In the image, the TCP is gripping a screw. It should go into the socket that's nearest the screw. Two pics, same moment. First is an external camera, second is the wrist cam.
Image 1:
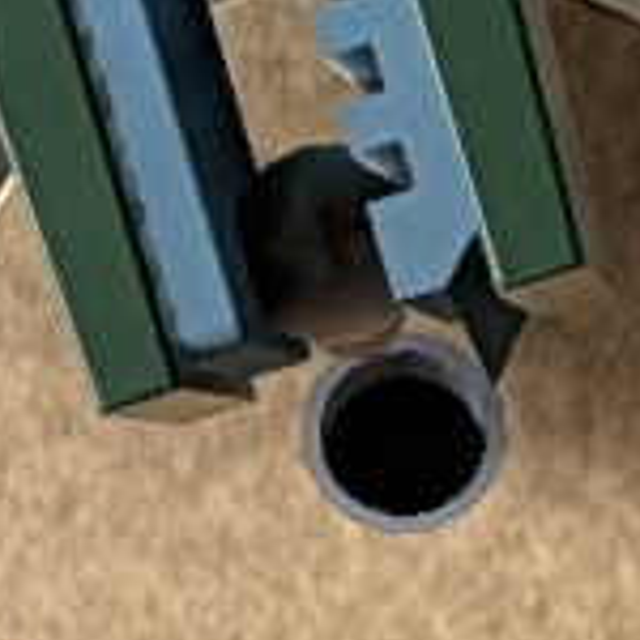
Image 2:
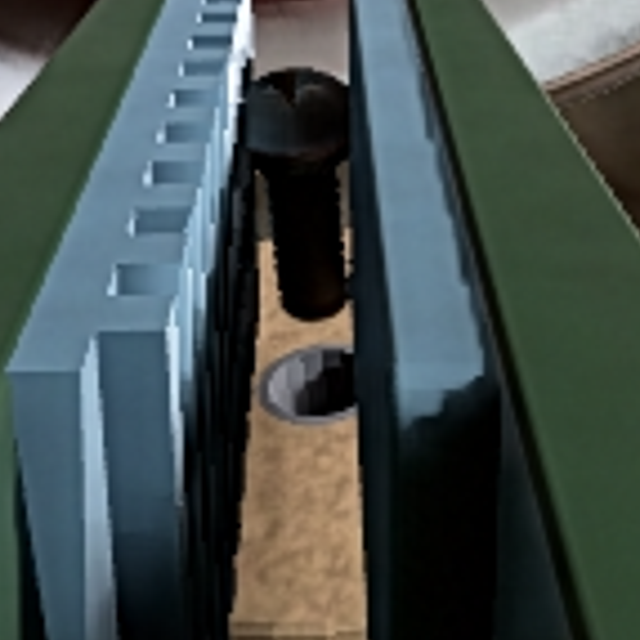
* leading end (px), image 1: (354, 311)
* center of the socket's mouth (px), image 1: (403, 432)
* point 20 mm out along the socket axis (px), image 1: (398, 380)
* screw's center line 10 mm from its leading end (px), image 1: (337, 263)
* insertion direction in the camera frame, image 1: [0.13, 0.10, 0.99]
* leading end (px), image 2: (314, 302)
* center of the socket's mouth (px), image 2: (321, 382)
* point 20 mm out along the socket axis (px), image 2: (284, 130)
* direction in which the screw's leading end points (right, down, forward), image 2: [0.09, 0.90, 0.44]
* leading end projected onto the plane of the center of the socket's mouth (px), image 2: (332, 423)
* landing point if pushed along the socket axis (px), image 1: (359, 339)
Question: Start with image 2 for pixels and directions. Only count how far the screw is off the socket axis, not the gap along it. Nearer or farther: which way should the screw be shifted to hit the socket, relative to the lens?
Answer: Farther
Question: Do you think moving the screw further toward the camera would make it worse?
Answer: Yes
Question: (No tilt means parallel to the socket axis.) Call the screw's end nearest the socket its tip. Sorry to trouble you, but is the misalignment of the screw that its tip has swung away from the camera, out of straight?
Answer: Yes
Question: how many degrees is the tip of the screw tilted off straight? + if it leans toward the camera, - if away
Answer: -5°
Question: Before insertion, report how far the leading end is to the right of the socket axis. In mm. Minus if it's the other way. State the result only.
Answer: 0
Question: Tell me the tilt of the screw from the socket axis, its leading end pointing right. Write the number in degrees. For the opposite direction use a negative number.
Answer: -2
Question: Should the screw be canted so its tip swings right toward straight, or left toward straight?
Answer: Right
